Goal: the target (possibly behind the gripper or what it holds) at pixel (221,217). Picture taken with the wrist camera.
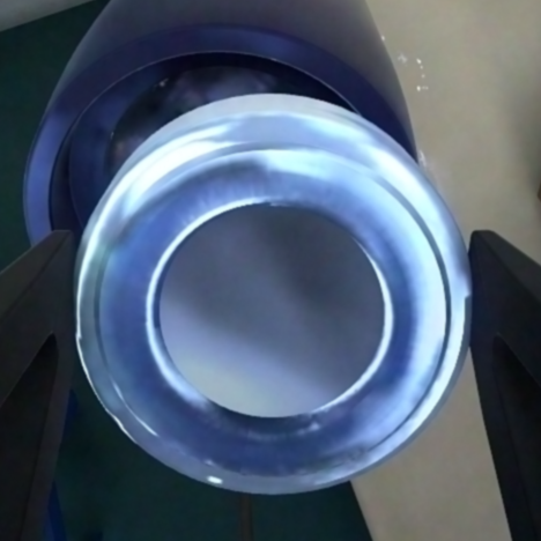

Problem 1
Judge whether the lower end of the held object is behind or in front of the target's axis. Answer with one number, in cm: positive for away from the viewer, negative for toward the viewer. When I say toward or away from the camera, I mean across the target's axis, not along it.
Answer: 0.25
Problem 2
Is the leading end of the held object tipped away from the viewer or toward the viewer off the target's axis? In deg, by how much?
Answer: Away, 9.9 degrees
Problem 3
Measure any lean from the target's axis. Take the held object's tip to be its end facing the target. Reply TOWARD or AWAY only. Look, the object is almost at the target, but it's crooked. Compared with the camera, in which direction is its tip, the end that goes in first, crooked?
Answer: AWAY
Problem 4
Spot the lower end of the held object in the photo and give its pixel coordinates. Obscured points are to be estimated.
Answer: (269, 272)
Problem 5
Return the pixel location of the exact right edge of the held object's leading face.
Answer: (452, 283)
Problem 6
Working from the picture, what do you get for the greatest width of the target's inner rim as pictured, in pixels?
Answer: 347 px
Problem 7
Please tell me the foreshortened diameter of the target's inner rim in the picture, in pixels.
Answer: 305 px
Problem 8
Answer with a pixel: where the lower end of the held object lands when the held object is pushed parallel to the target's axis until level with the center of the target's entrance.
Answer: (269, 232)
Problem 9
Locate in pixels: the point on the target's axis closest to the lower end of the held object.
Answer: (217, 256)
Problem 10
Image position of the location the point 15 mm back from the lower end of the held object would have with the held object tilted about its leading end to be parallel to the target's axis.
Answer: (270, 331)
